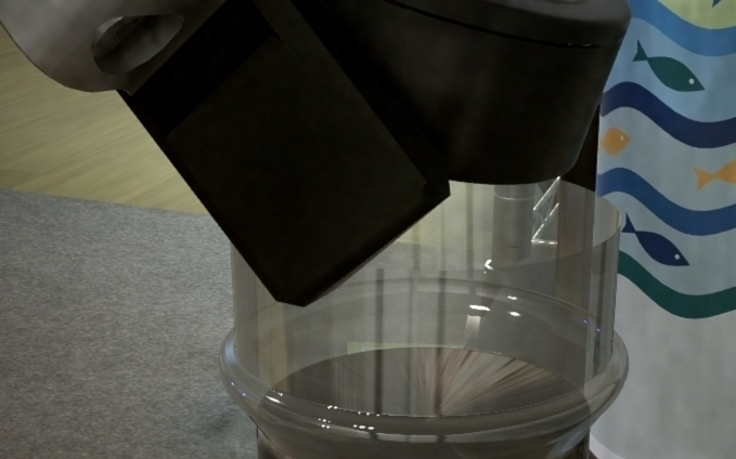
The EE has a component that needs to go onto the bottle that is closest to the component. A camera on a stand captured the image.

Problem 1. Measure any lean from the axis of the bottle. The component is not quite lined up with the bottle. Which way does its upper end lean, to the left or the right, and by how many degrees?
To the right, 17°

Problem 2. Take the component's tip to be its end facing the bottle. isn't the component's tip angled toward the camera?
no

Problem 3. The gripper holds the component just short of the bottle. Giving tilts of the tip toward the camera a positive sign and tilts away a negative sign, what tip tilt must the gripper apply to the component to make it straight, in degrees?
+7°

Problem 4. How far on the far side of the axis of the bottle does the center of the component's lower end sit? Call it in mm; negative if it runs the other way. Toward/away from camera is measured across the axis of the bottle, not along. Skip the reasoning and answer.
1

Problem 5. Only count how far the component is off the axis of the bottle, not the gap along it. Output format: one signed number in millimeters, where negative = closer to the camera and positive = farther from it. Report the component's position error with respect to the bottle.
1
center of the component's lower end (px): (372, 83)
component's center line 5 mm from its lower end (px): (384, 44)
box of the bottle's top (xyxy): [217, 274, 628, 425]
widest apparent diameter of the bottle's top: 410 px
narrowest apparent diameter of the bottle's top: 151 px
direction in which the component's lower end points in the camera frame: [-0.34, 0.84, 0.43]
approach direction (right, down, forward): [-0.05, 0.93, 0.37]
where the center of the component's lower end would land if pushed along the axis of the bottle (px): (374, 335)
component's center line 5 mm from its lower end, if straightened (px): (372, 40)
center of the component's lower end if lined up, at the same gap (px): (429, 87)
